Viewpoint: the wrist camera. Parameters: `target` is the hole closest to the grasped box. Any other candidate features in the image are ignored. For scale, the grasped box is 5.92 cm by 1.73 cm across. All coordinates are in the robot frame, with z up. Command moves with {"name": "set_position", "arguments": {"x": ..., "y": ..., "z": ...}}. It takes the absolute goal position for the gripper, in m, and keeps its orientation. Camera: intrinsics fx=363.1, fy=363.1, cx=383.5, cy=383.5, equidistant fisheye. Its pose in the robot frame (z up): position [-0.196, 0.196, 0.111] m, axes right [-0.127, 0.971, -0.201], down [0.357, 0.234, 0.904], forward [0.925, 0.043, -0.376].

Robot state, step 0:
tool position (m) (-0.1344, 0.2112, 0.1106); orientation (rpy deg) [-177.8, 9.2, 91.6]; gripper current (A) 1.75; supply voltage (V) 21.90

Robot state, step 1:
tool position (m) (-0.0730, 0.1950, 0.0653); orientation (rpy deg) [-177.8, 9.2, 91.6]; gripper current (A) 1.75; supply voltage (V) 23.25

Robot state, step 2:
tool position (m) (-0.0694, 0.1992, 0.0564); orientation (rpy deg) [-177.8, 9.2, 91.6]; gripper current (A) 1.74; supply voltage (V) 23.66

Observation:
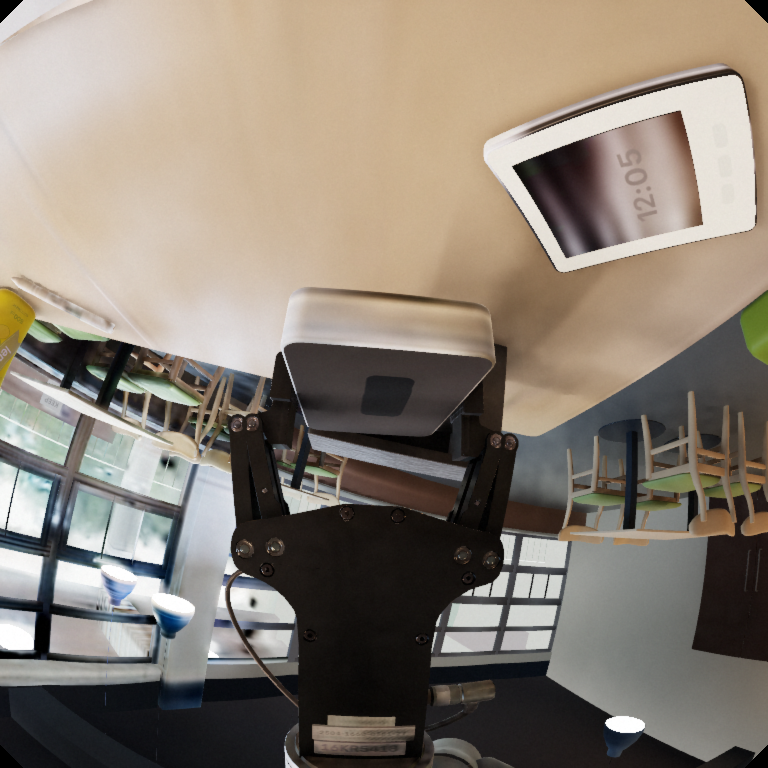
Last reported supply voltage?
23.66 V

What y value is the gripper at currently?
0.1992 m

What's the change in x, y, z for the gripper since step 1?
(0.0036, 0.0042, -0.0089)

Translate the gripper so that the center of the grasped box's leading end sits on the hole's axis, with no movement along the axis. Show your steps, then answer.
Now at (-0.0694, 0.1992, 0.0564)
Move by (0.0000, 0.0197, -0.0014)
x: -0.0694 + 0.0000 = -0.0694
y: 0.1992 + 0.0197 = 0.2189
z: 0.0564 - 0.0014 = 0.0550
Answer: {"name": "set_position", "arguments": {"x": -0.0694, "y": 0.2189, "z": 0.0550}}
